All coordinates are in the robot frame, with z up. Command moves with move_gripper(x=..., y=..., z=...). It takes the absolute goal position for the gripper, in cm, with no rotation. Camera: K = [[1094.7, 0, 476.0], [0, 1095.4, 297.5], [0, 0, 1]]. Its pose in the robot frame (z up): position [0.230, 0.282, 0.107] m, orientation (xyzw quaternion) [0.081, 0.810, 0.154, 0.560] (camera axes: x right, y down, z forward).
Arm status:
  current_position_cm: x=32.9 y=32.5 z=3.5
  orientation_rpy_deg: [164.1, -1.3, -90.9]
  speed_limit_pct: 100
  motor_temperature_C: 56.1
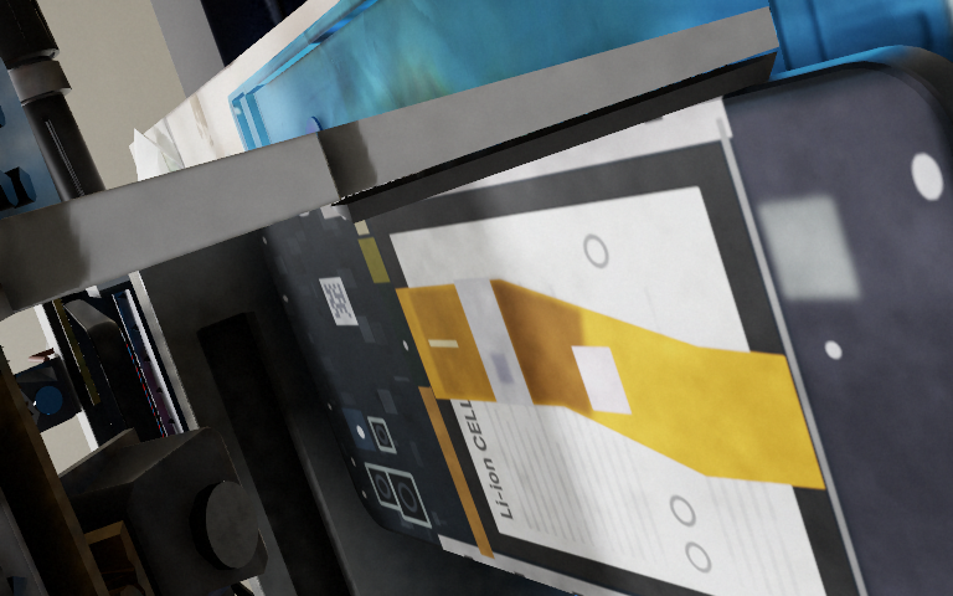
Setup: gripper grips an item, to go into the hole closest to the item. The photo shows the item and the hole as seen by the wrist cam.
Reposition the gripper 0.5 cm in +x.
move_gripper(x=33.4, y=32.5, z=3.5)
